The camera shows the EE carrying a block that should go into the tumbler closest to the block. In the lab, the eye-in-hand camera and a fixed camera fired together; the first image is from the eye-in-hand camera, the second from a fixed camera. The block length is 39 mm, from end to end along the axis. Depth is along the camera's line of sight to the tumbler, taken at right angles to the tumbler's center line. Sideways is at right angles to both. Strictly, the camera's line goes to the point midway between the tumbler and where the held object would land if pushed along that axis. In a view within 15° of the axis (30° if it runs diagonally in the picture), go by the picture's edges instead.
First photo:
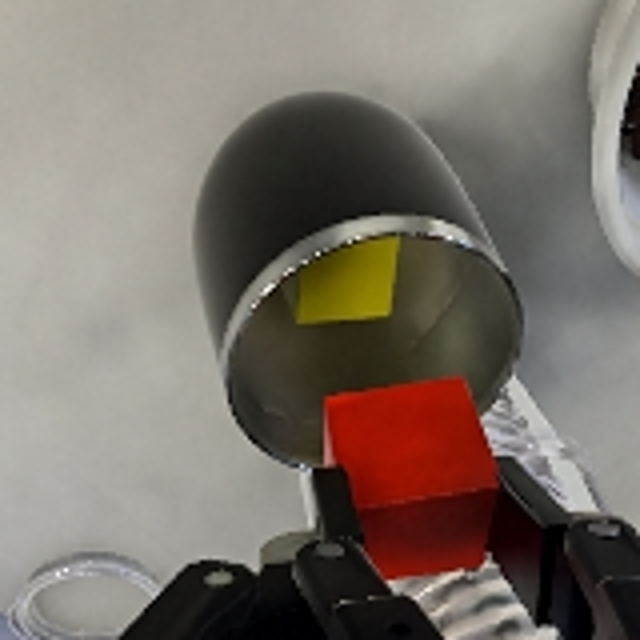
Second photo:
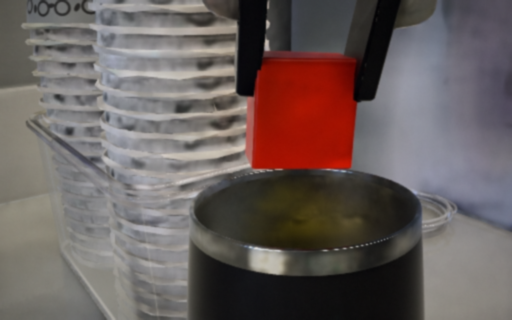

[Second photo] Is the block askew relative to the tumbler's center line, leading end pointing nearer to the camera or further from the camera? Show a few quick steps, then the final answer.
If it were straight, the block would be seen about 73° from end-on
It's seen about 80° from end-on
Its back end leans 80 - 73 = 7° further from the camera, so its leading end points nearer to the camera
So: Nearer
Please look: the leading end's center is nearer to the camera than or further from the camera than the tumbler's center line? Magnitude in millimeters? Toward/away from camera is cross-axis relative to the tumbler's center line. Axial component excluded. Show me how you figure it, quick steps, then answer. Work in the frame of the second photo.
The second photo: leading end at (295, 162), tumbler at (303, 201)
The first photo: leading end at (389, 423), tumbler at (375, 369)
Let g be the gap along the axis, d the offset away from the second photo's camera, and s the offset to the right in the second photo
s ≈ -2.7 mm
In the second photo it looks 13.9 mm out along the axis: 0.93 g + 0.37 d = 13.9
In the first photo it looks -1.8 mm across the axis (right is positive): -0.49 d - 0.87 s = -1.8
Solving: g = 11.6 mm, d = 8.5 mm
So: Further, 8.5 mm
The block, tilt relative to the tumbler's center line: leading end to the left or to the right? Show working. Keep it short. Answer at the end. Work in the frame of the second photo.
Leading end at (295, 162)
30 mm back along its center line: (299, 77)
If it were straight, that would be at (294, 78)
The difference has a component of 5.1 px to the right
At about 2.92 px/mm, that's 5.1 / 2.92 = 1.7 mm
Its back end leans asin(1.7 / 30) = 3° that way, so its leading end points to the left
So: Left
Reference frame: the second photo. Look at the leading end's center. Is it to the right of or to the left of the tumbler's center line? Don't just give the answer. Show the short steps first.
Leading end at (295, 162), tumbler at (303, 201)
Gap along the axis ≈ 11.6 mm
Pushed straight in, it lands at (295, 193)
Its miss has a component of 7.7 px to the left
Scale that way ≈ 2.83 px/mm
Offset = 7.7 / 2.83 = 2.7 mm
So: Left
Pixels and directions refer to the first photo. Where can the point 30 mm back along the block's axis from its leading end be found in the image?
(410, 520)
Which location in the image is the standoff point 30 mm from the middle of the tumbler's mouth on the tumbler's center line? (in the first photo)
(406, 447)
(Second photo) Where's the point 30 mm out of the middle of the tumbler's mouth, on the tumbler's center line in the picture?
(303, 117)
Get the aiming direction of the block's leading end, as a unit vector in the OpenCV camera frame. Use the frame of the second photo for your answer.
[-0.04, 0.99, 0.17]
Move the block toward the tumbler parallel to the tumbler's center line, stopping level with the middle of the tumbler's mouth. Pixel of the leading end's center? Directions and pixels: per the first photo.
(378, 395)
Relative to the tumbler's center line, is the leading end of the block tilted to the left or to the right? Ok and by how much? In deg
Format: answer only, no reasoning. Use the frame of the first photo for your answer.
Right, 7°
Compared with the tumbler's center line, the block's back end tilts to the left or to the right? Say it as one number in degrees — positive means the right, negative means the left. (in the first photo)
-7
